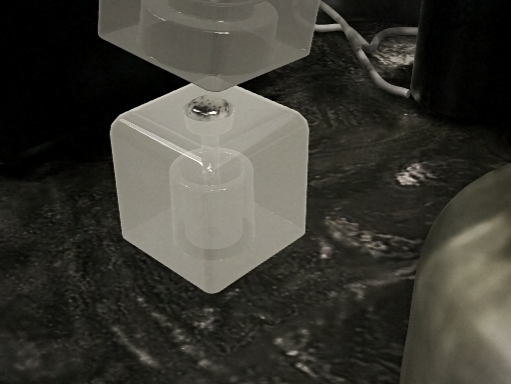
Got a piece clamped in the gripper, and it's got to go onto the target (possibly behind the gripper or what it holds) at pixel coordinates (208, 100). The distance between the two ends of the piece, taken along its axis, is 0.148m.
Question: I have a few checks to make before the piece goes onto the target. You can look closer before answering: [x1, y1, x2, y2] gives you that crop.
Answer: [0, 0, 310, 310]
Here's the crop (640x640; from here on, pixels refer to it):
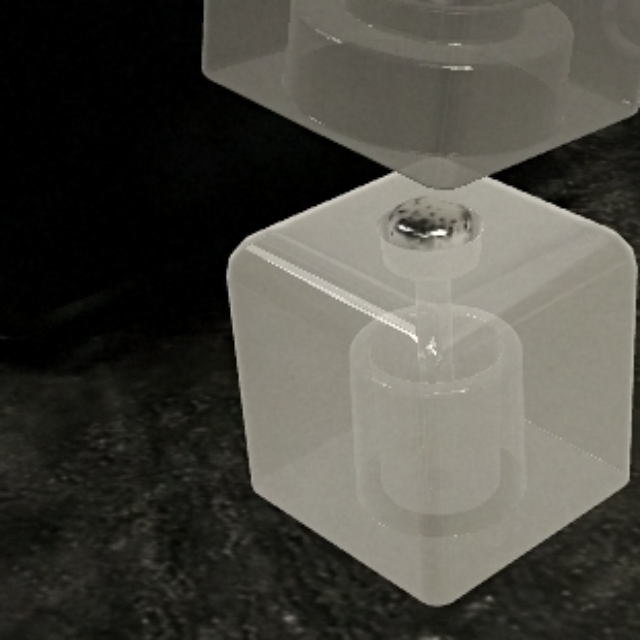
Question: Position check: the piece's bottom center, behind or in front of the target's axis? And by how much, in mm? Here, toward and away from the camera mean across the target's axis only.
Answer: Behind, 0.2 mm
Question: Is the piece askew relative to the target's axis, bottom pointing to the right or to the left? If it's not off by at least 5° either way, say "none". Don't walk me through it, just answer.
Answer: Left
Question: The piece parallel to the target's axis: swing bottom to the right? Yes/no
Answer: Yes
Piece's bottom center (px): [424, 94]
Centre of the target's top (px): [429, 207]
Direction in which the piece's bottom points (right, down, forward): [-0.14, 0.83, 0.54]
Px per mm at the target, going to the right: 6.6
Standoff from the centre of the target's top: 18.2 mm
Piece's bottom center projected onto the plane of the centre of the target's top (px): [429, 207]
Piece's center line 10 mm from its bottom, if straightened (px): [421, 28]
